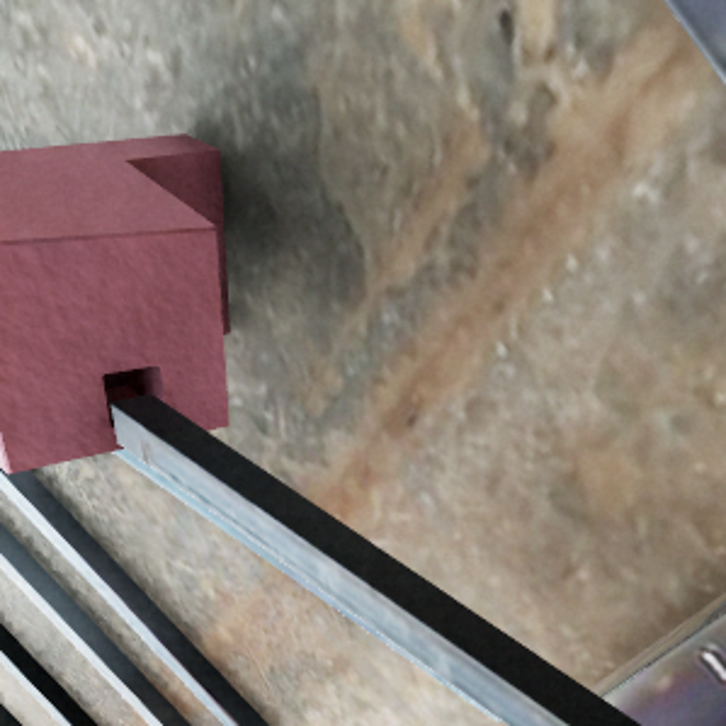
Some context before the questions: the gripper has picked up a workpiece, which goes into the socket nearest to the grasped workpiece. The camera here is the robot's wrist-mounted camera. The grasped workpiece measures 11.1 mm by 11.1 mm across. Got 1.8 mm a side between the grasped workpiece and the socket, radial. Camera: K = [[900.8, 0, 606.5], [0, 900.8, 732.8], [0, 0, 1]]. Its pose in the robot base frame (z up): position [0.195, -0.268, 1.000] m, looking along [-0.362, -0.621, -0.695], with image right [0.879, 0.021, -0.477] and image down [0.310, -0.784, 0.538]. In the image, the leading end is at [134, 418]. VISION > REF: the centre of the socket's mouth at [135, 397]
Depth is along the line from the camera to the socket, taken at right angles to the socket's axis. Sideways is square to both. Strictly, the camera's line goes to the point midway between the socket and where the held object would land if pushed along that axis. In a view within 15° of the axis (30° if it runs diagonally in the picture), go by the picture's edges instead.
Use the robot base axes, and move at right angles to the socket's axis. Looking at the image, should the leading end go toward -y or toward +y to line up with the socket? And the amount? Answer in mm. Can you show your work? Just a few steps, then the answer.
Move toward the bottom of the picture ≈ -4.1 mm, along [-0.33, -0.54, 0.77]
Move away from the viewer ≈ 1.7 mm, along [-0.06, -0.80, -0.59]
y: -4.1 × -0.54 + 1.7 × -0.8 = 0.9 mm
=> 0.9 mm +y
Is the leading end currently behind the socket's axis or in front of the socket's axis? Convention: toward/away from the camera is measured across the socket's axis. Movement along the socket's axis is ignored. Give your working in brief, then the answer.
Leading end at [134, 418], socket at [135, 397]
Gap along the axis ≈ 7.1 mm
Pushed straight in, it lands at [119, 404]
Its miss has a component of 6.4 px toward the viewer
Scale that way ≈ 3.77 px/mm
Offset = 6.4 / 3.77 = 1.7 mm
=> in front
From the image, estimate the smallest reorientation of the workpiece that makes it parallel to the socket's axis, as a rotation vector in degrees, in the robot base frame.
[0, -4, -3]
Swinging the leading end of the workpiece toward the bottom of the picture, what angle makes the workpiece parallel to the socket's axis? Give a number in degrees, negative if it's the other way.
-5
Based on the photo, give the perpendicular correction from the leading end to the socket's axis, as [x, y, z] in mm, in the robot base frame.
[1.2, 0.9, -4.2]
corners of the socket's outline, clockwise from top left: [102, 374], [160, 365], [166, 418], [111, 429]
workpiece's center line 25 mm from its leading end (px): [195, 461]
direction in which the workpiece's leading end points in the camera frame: [-0.77, -0.53, 0.35]
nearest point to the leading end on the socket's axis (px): [150, 410]
